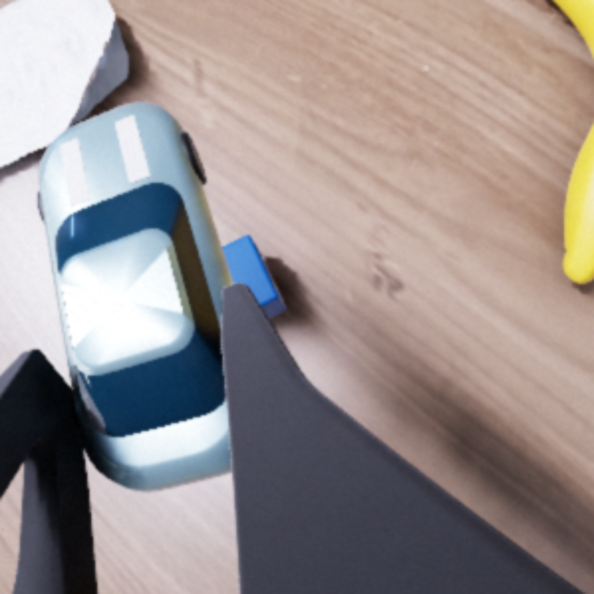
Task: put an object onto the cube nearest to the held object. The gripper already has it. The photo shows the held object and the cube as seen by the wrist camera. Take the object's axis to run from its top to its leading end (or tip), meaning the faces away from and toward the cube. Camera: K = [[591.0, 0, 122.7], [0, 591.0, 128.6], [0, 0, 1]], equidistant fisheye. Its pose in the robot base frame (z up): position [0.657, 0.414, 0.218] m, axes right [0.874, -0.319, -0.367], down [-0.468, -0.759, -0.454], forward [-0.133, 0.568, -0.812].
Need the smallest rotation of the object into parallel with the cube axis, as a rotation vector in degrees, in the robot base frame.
[2, -1, 0]

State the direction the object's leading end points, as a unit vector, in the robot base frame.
[-0.01, -0.04, -1.00]

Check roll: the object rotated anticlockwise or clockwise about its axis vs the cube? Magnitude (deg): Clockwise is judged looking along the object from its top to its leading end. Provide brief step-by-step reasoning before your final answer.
Across its leading end, its midline runs from [77, 316] to [235, 263]
Matched to the cube, that would run from [79, 325] to [231, 254]
So it's rolled about 7° clockwise
Answer: 7° clockwise

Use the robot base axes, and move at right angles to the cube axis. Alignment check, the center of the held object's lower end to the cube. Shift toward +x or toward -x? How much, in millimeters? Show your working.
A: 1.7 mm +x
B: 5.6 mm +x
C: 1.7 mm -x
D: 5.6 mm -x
Move to the right ≈ -2.4 mm, along [0.94, -0.34, 0.00]
Move toward the bottom of the picture ≈ -23.0 mm, along [-0.34, -0.94, 0.00]
x: -2.4 × 0.94 + -23.0 × -0.34 = 5.6 mm
Answer: B

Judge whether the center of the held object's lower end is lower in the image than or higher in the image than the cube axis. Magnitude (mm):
23.0 mm lower

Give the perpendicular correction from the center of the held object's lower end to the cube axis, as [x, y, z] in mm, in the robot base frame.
[5.7, 22.4, 0.0]

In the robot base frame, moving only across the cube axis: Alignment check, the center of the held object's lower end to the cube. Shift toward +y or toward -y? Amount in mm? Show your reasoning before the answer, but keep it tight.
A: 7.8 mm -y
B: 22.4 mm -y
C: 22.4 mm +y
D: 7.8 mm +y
Move to the right ≈ -2.4 mm, along [0.94, -0.34, 0.00]
Move toward the bottom of the picture ≈ -23.0 mm, along [-0.34, -0.94, 0.00]
y: -2.4 × -0.34 + -23.0 × -0.94 = 22.4 mm
Answer: C
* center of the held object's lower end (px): [153, 292]
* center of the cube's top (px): [230, 280]
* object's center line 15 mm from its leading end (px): [124, 269]
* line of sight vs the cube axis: 18°
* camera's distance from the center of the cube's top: 20.1 cm
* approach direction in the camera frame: [0.37, 0.45, 0.81]
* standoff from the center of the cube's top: 88.0 mm
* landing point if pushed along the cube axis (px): [240, 347]
